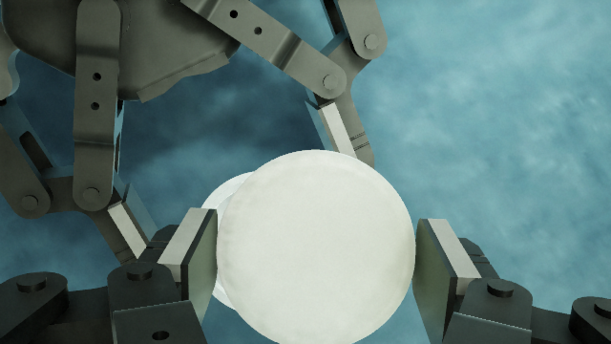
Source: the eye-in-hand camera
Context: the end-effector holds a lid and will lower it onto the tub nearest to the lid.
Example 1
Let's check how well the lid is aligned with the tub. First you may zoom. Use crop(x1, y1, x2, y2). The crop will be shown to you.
crop(110, 14, 440, 344)
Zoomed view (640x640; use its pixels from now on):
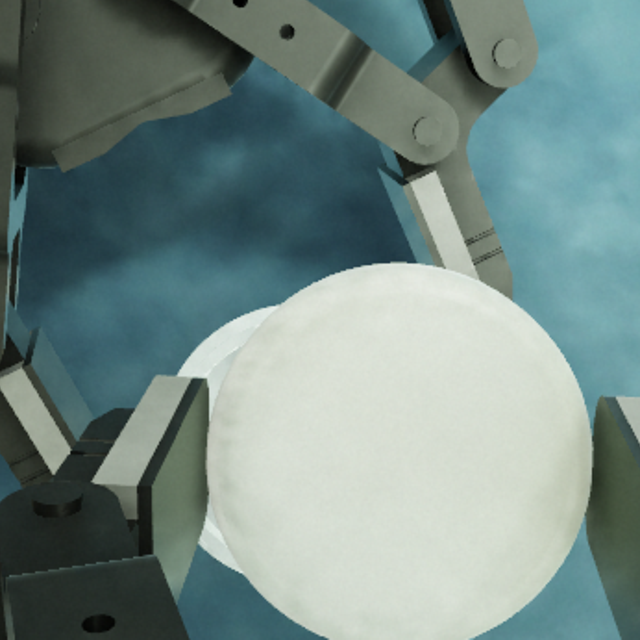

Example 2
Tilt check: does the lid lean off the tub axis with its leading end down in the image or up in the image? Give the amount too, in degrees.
up, 4 degrees

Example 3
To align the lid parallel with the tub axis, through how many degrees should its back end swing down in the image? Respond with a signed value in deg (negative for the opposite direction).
-4

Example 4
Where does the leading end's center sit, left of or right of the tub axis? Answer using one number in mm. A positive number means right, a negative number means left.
+14.9

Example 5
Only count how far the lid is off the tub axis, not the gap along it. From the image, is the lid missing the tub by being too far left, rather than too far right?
No

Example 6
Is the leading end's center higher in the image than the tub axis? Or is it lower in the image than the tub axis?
higher

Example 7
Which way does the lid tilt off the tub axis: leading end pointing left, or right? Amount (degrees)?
right, 3 degrees

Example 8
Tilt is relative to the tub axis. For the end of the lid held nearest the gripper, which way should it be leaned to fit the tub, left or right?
right
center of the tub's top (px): (299, 449)
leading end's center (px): (398, 448)
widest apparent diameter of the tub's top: 265 px
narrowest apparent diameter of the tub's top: 256 px
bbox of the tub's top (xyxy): [167, 318, 428, 580]
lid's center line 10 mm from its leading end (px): (399, 461)
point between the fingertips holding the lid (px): (399, 460)
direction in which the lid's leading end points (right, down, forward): [-0.01, -0.05, 1.00]

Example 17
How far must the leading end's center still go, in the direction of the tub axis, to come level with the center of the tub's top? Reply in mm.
Unclear when looking along the axis: roughly 10 to 29 mm. A side view would settle it.
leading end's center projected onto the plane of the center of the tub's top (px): (387, 436)
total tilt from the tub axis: 5 degrees
